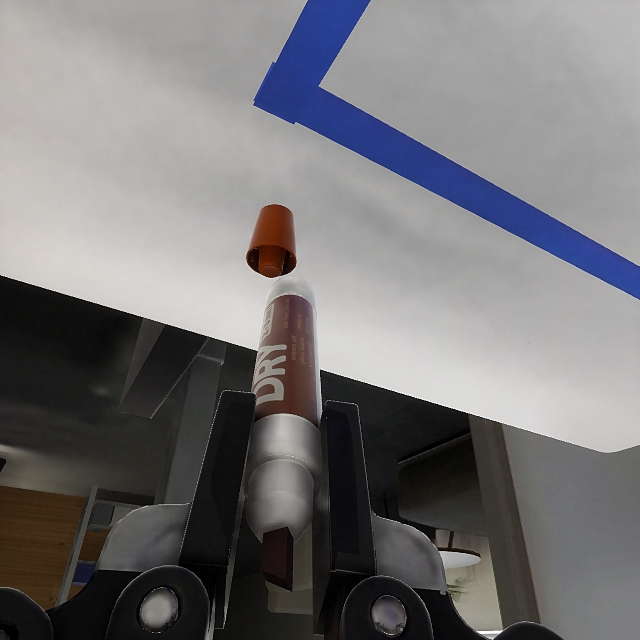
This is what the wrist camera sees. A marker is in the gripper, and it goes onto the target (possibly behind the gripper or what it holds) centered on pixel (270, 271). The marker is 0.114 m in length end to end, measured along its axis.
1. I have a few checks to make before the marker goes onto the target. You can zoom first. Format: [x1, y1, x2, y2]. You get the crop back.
[220, 210, 370, 360]
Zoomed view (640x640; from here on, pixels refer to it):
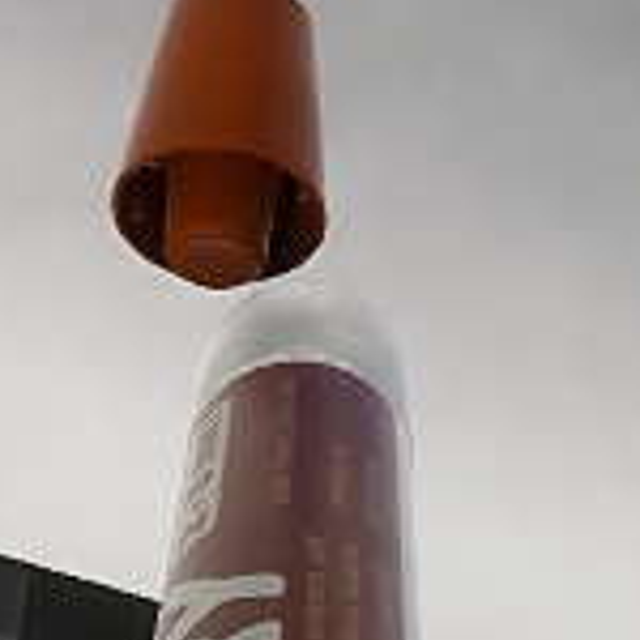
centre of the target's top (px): (214, 262)
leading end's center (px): (304, 378)
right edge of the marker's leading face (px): (407, 388)
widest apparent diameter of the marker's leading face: 208 px
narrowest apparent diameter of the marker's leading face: 190 px
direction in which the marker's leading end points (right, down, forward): [-0.03, -0.43, 0.90]
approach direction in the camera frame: [0.03, -0.83, 0.56]
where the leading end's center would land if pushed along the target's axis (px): (311, 282)
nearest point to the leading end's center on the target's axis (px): (203, 358)
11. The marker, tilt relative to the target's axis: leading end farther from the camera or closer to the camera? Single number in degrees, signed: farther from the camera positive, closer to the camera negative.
+31
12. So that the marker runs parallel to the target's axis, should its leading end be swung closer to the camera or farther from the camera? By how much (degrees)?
closer, 31°
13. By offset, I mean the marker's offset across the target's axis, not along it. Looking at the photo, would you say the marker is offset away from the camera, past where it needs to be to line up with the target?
Yes
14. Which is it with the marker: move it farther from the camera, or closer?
Move it closer to the camera, 1.4 mm.
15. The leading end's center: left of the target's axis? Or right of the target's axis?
right
